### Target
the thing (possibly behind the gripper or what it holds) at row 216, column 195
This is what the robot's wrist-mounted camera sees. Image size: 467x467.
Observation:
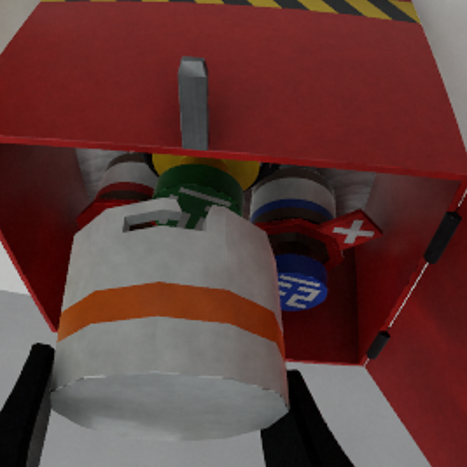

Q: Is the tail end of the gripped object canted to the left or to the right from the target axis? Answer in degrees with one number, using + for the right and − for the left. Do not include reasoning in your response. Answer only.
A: 8

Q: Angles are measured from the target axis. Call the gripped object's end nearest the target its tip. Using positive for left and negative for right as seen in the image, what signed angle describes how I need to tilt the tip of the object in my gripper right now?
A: -8°

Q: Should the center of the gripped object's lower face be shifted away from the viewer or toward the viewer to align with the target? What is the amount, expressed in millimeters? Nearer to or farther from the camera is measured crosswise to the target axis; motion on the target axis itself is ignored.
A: 7.5 mm away

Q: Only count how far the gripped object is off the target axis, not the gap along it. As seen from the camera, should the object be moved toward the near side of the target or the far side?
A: far

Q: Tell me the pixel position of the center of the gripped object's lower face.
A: [172, 264]

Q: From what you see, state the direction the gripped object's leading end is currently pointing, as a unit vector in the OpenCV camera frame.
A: [-0.01, -0.75, 0.66]

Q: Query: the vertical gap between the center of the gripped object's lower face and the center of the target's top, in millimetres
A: 26.0

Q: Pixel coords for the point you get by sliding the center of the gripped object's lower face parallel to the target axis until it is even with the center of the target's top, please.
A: [185, 200]

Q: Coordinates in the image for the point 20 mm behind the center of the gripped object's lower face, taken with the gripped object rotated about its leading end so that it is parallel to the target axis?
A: [161, 320]

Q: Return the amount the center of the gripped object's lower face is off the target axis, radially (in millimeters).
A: 8.7
